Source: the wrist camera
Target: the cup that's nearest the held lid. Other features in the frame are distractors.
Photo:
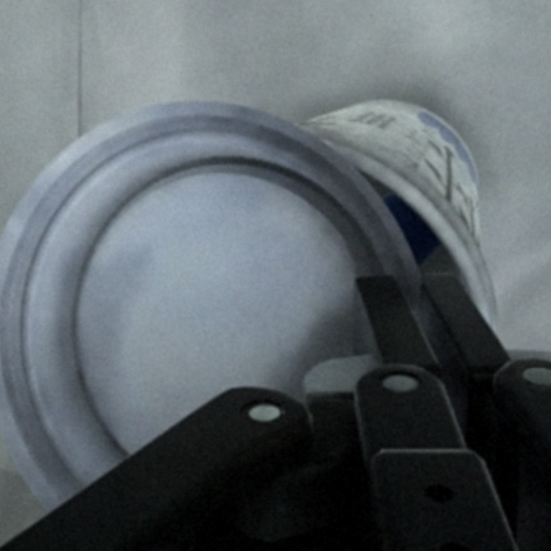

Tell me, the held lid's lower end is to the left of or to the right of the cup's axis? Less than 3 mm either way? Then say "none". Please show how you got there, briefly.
Leading end at [223, 332], cup at [284, 329]
Gap along the axis ≈ 18.9 mm
Pushed straight in, it lands at [252, 298]
Its miss has a component of 33.0 px to the left
Scale that way ≈ 4.29 px/mm
Offset = 33.0 / 4.29 = 7.7 mm
Answer: left

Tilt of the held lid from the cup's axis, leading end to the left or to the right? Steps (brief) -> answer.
Leading end at [223, 332]
20 mm back along its center line: [185, 342]
If it were straight, that would be at [187, 374]
The difference has a component of 3.3 px to the left
At about 4.98 px/mm, that's 3.3 / 4.98 = 0.7 mm
Its back end leans asin(0.7 / 20) = 2° that way, so its leading end points to the right
Answer: right

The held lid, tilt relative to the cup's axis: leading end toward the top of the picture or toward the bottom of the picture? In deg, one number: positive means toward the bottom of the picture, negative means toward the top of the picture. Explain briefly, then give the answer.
Leading end at [223, 332]
20 mm back along its center line: [185, 342]
If it were straight, that would be at [187, 374]
The difference has a component of 28.7 px toward the top of the picture
At about 4.8 px/mm, that's 28.7 / 4.8 = 6.0 mm
Its back end leans asin(6.0 / 20) = 17° that way, so its leading end points toward the bottom of the picture
Answer: 17

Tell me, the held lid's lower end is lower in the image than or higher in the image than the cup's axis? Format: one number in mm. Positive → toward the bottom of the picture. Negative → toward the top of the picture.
-6.2

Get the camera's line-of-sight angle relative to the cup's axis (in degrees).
29

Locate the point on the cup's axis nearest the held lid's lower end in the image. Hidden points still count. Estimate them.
[258, 365]
